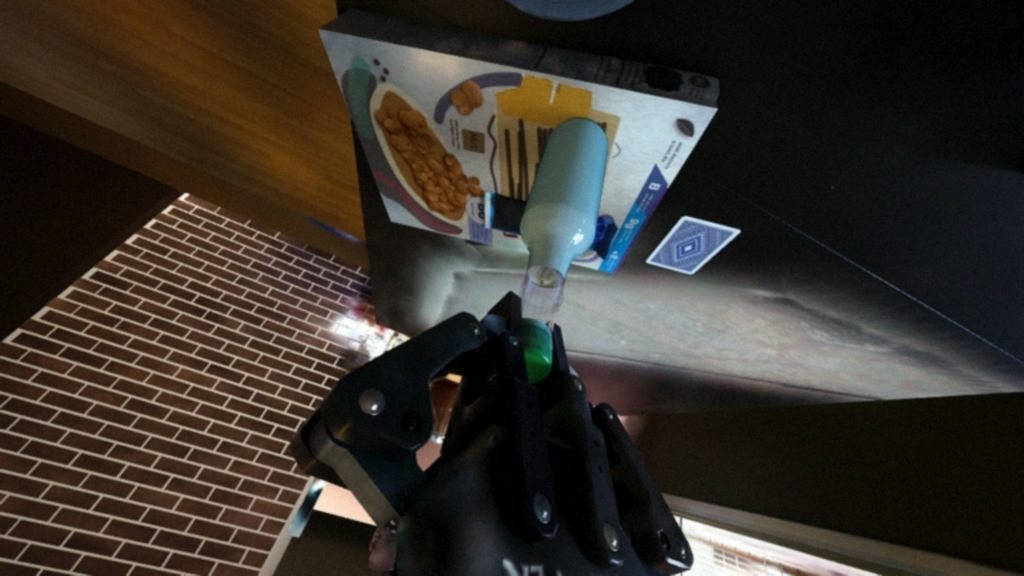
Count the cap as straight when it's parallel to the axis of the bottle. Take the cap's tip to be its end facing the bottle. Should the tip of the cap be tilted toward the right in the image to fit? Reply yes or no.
yes
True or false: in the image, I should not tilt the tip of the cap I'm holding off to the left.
True
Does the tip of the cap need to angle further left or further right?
Further right
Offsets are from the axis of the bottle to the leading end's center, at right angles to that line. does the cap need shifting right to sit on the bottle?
yes
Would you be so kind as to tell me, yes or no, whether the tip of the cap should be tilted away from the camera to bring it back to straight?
No
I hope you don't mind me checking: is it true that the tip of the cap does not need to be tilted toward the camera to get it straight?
No
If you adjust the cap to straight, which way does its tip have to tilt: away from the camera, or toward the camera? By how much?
Toward the camera, 23 degrees
